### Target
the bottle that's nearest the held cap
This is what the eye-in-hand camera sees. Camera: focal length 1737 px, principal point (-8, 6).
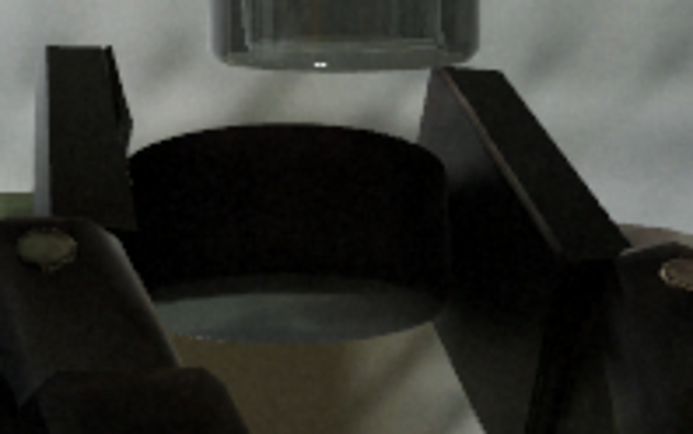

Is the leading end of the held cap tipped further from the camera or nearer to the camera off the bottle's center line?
Further
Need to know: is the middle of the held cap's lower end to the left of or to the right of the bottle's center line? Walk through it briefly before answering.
Leading end at (278, 175), bottle at (340, 60)
Gap along the axis ≈ 10.7 mm
Pushed straight on, it lands at (279, 60)
Its miss has a component of 61.8 px to the left
Scale that way ≈ 11.02 px/mm
Offset = 61.8 / 11.02 = 5.6 mm
=> Left
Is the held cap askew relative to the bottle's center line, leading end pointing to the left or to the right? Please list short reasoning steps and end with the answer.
Leading end at (278, 175)
10 mm back along its center line: (281, 281)
If it were straight, that would be at (278, 282)
The difference has a component of 4.1 px to the right
At about 11.04 px/mm, that's 4.1 / 11.04 = 0.4 mm
Its tail end leans asin(0.4 / 10) = 2° that way, so its leading end points to the left
=> Left
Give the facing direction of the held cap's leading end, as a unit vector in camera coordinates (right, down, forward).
[0.04, -0.92, 0.39]
